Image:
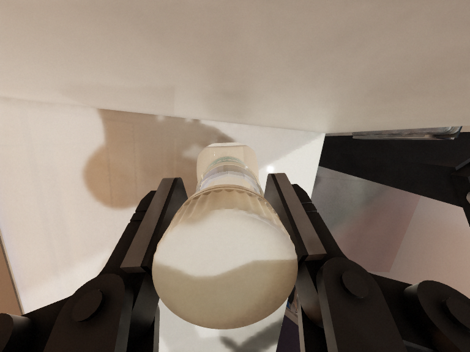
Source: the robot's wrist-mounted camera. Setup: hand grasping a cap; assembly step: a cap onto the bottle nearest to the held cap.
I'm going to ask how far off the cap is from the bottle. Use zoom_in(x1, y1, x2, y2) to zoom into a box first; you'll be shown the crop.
zoom_in(160, 120, 350, 310)
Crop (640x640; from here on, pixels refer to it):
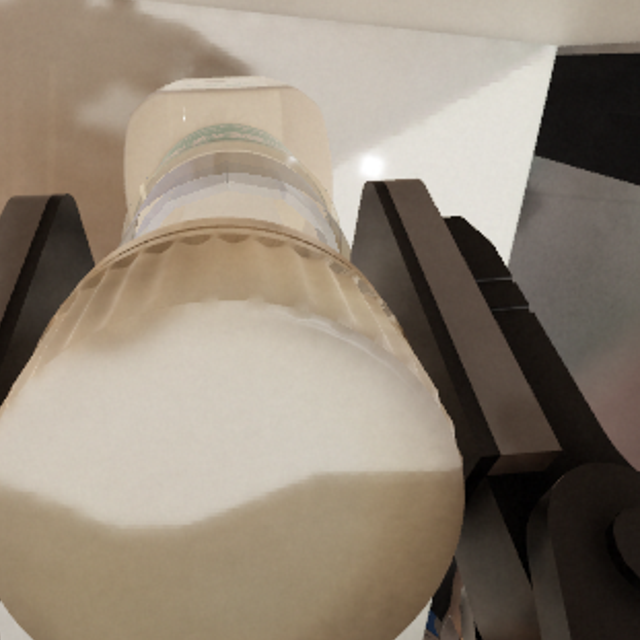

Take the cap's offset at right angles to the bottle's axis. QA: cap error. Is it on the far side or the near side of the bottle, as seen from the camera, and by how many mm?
Far side, 1.5 mm

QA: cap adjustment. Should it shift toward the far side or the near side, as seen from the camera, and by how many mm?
Near side, 1.5 mm
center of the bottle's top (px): x=235, y=292
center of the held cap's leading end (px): x=226, y=386
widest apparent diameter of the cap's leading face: 355 px
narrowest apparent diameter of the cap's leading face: 314 px
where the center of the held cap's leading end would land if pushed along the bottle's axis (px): x=225, y=301
